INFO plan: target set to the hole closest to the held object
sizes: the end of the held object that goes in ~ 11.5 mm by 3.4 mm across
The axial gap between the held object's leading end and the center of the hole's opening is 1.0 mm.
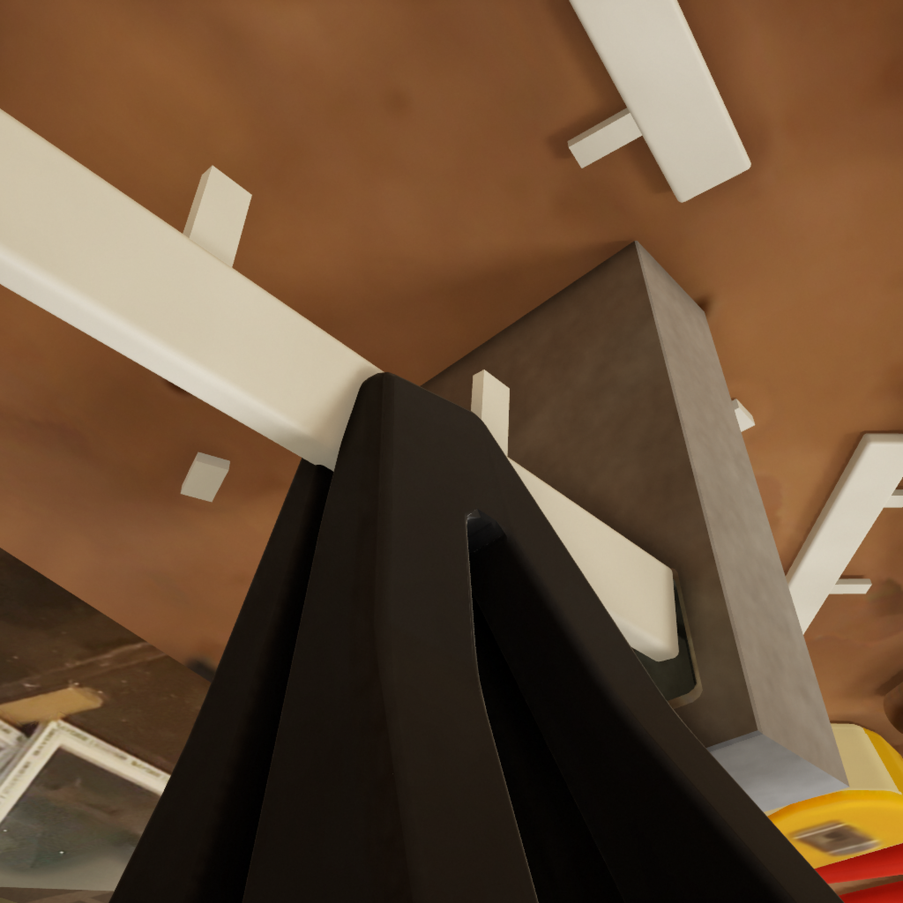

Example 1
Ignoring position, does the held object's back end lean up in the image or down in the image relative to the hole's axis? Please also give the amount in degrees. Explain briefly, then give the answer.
Leading end at (665, 615)
50 mm back along its center line: (352, 417)
If it were straight, that would be at (358, 407)
The difference has a component of 11.5 px down in the image
At about 11.33 px/mm, that's 11.5 / 11.33 = 1.0 mm
Its back end leans asin(1.0 / 50) = 1° that way, so its leading end points up in the image
So: 1° down
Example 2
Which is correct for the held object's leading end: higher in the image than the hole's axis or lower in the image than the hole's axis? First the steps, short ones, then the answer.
Leading end at (665, 615), hole at (659, 639)
Gap along the axis ≈ 1.0 mm
Pushed straight in, it lands at (670, 618)
Its miss has a component of 23.7 px up in the image
Scale that way ≈ 8.4 px/mm
Offset = 23.7 / 8.4 = 2.8 mm
So: Higher
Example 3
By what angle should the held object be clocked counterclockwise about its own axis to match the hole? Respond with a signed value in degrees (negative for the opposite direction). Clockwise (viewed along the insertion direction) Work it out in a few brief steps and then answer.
Across its leading end, its midline runs from (662, 571) to (669, 661)
Matched to the hole, that would run from (657, 574) to (675, 659)
So it's rolled about 8° clockwise
So: 8
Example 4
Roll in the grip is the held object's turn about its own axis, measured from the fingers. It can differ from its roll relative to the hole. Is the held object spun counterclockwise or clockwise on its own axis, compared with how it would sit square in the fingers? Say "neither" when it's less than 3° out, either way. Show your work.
Across its leading end, its midline runs from (662, 571) to (669, 661)
Square in the fingers, that would run from (657, 573) to (674, 660)
So it's rolled about 7° clockwise
So: Clockwise
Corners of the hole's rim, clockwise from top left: (625, 595), (673, 573), (698, 689), (644, 709)
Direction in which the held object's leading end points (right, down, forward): [0.68, 0.45, 0.57]
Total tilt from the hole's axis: 1°
